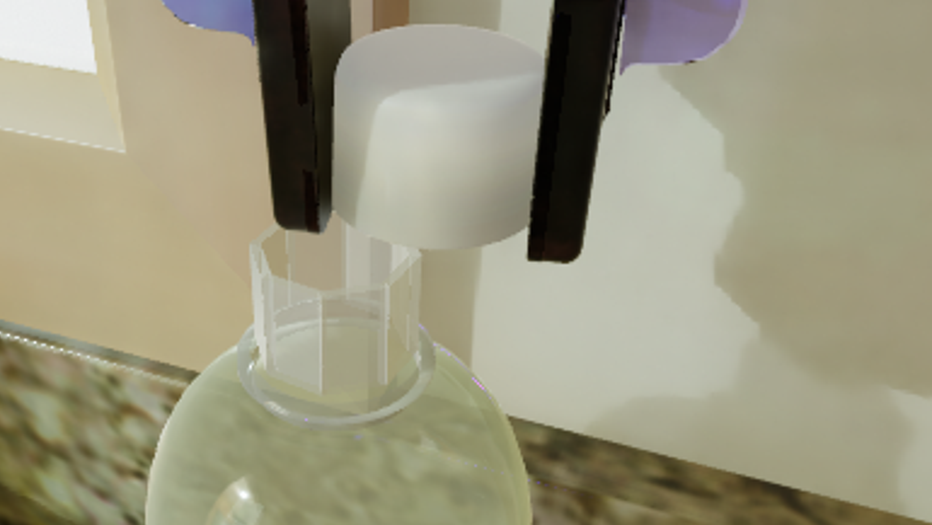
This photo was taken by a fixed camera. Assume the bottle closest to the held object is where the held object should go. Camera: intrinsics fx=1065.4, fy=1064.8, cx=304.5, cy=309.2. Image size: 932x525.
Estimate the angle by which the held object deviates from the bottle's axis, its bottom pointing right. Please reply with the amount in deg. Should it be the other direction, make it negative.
-1
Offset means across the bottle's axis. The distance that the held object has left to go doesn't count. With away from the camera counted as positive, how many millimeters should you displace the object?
-6.6 mm
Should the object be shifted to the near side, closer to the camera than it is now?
Yes
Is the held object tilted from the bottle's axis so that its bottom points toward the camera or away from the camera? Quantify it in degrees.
0°
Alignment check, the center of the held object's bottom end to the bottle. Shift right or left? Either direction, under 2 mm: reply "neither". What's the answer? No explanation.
left
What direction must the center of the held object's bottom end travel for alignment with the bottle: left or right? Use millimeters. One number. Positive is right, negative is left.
-12.9
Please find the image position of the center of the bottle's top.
[334, 249]
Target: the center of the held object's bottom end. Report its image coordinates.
[433, 195]
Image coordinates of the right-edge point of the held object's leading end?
[539, 199]
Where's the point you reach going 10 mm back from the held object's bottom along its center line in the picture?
[438, 127]
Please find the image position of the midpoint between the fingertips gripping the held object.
[432, 205]
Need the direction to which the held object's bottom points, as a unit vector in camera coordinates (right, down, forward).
[0.01, 0.82, 0.57]
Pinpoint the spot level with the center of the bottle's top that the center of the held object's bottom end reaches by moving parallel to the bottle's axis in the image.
[432, 224]
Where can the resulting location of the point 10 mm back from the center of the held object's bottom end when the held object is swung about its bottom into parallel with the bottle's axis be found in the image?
[436, 127]
